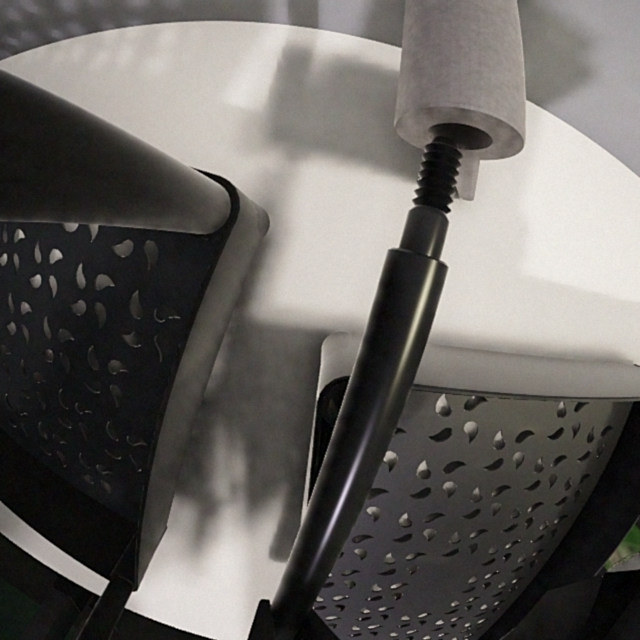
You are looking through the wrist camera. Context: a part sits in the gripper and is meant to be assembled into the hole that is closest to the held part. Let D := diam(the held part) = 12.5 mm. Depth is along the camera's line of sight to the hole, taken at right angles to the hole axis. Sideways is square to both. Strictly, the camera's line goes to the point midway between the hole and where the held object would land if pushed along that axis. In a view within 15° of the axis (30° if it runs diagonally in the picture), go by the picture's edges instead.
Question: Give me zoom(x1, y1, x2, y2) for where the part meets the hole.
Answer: zoom(300, 40, 620, 360)
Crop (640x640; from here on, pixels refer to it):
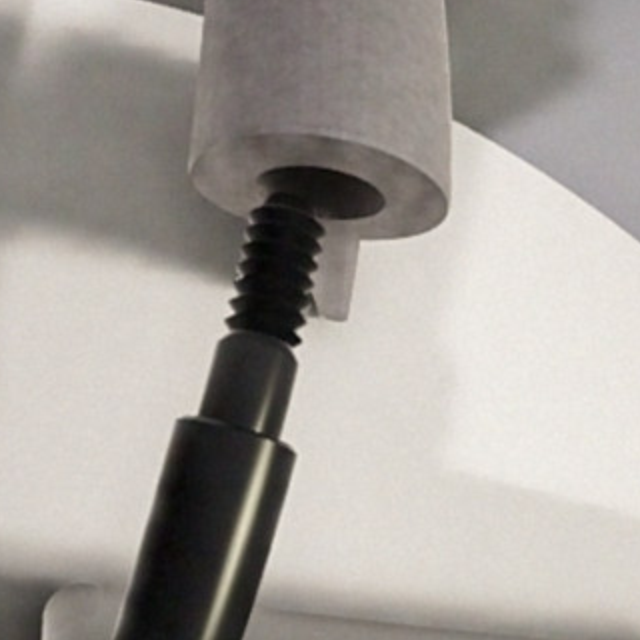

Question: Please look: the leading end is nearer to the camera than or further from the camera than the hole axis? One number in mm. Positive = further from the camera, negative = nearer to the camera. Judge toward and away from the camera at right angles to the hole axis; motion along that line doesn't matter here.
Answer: -2.5

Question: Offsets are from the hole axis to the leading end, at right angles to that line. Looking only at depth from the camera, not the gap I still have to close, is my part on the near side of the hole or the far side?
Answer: It's on the near side.

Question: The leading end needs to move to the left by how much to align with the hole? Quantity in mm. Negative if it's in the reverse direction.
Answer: -2.9

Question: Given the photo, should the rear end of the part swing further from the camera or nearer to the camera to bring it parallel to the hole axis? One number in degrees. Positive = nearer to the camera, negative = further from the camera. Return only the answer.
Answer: -5

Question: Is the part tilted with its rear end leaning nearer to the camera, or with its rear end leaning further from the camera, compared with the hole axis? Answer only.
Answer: Nearer

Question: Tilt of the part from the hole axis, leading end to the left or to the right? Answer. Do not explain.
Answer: Right

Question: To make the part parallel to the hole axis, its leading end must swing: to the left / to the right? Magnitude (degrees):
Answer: 5 degrees left
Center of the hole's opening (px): (319, 194)
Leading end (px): (290, 204)
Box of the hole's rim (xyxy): [252, 165, 385, 219]
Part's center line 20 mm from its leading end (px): (250, 383)
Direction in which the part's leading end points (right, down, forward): [0.26, -0.95, -0.16]
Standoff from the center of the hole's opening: 2.7 mm
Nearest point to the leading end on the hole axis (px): (317, 217)
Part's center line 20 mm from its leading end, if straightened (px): (269, 390)
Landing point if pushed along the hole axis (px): (292, 181)
